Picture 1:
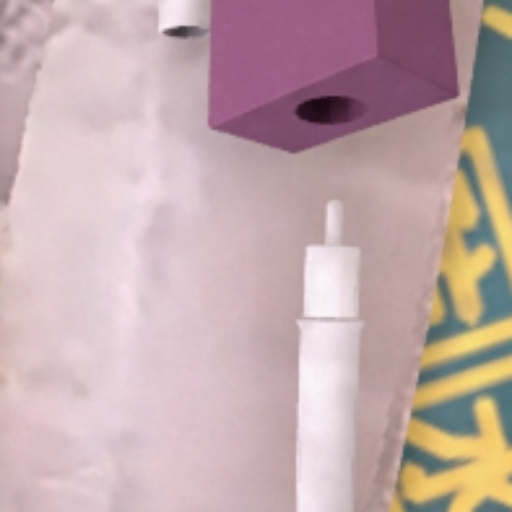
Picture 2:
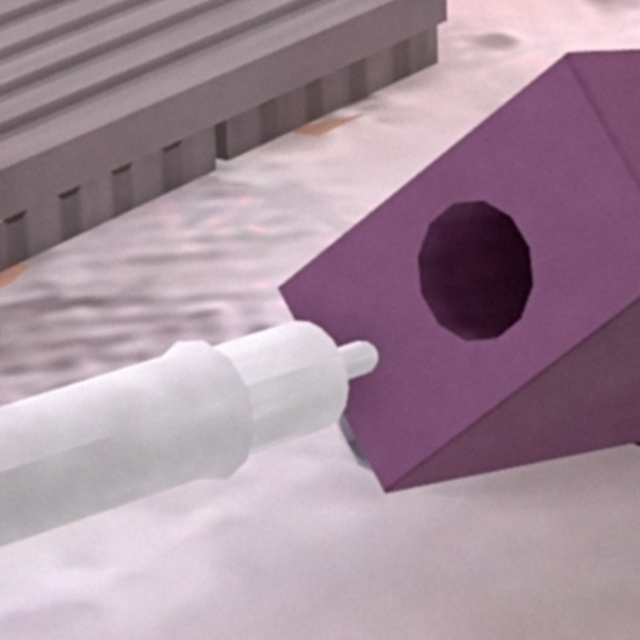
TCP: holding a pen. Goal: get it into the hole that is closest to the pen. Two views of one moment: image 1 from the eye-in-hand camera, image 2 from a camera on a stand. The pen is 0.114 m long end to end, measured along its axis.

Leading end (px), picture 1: (334,199)
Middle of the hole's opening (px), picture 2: (474,270)
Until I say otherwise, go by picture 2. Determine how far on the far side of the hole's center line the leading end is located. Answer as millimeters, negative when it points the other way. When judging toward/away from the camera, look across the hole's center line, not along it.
1.8
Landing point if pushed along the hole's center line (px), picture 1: (331,124)
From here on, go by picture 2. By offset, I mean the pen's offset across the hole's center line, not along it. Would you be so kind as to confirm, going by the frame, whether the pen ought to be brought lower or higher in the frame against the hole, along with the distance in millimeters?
Higher, 6.0 mm
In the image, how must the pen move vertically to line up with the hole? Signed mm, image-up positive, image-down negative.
+6.0 mm
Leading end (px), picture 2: (372,354)
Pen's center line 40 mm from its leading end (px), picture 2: (34,465)
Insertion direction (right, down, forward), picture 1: [-0.04, -0.98, 0.17]
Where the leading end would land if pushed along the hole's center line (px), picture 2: (468,339)
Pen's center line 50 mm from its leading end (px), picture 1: (325,482)
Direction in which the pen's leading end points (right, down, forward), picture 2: [0.65, -0.12, 0.75]
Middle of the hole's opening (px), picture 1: (331,110)
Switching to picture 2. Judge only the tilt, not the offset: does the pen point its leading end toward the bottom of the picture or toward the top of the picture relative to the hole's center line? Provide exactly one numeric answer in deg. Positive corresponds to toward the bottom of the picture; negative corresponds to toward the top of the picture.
-7
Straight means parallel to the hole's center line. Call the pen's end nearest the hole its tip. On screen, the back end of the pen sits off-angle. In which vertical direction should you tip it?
Up
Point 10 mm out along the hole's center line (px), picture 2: (409,279)
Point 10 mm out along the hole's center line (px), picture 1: (333,165)
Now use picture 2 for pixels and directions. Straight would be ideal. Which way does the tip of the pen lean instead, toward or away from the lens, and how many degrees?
Toward the lens, 6°
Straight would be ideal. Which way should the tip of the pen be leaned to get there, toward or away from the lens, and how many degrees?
Away from the lens, 6°
